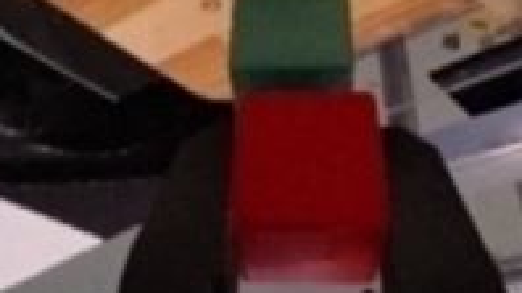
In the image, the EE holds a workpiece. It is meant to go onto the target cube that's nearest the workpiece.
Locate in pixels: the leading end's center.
(306,126)
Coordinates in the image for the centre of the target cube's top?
(293,104)
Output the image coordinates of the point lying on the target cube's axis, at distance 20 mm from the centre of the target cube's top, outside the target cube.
(293,183)
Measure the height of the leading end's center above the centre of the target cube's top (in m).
0.0088
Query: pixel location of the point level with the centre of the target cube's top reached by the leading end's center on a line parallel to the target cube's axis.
(305,93)
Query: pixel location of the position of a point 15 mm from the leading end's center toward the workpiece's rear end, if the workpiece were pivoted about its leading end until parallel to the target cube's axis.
(308,190)
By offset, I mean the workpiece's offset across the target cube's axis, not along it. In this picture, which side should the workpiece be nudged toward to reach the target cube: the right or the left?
It should be nudged toward the left.
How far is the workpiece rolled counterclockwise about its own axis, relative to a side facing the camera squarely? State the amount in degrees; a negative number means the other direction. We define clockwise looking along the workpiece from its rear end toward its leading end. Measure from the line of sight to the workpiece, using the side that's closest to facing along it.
-0.4
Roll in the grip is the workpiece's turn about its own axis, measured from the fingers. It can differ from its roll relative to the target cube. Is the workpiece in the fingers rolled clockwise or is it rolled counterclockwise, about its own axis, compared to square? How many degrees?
0.1° clockwise
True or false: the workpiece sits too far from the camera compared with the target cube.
False
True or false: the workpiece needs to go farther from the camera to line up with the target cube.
True
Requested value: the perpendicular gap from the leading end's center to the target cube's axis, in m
0.0060
